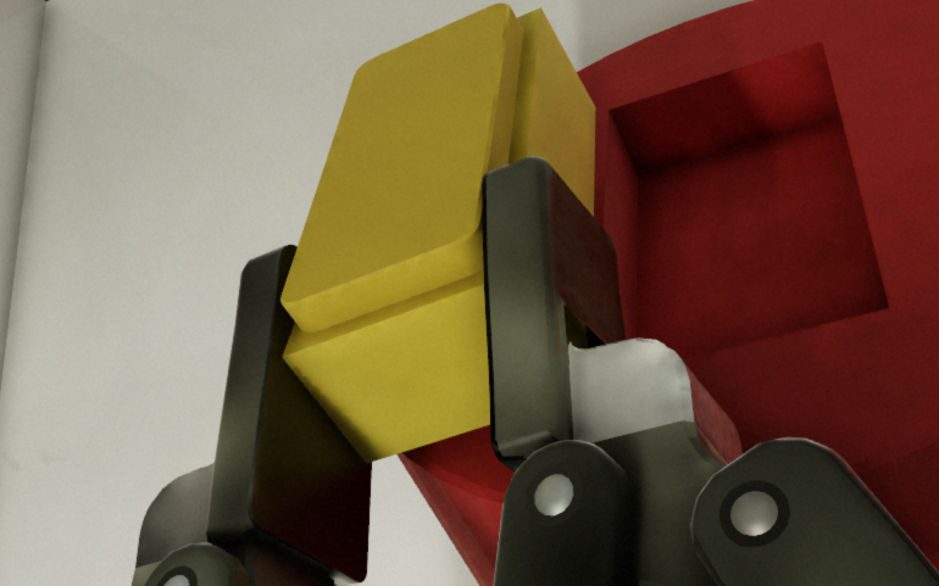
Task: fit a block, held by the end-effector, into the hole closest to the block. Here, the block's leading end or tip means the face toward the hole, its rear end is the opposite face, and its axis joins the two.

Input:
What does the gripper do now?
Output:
Swing the block's rear end 4° right, pivoting on its leading end. Move the block 34.2 mm right and 5.1 mm to the far side. Then slide it straight in.

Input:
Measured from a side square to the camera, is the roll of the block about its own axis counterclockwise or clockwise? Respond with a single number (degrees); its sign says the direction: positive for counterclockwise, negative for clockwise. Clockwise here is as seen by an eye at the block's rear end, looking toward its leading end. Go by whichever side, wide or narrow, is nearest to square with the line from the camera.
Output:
-24

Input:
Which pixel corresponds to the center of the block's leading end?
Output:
x=490, y=266

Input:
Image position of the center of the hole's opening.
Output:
x=722, y=190

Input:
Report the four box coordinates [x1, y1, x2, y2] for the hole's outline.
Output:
[595, 41, 889, 381]

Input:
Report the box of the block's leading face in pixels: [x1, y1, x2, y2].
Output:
[356, 107, 595, 467]

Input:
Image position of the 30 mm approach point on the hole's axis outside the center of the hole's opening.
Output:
x=651, y=12

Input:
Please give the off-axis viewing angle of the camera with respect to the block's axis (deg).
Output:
59°

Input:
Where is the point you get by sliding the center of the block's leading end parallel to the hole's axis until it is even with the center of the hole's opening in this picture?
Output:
x=511, y=307

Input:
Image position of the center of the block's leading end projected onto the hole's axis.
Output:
x=705, y=147
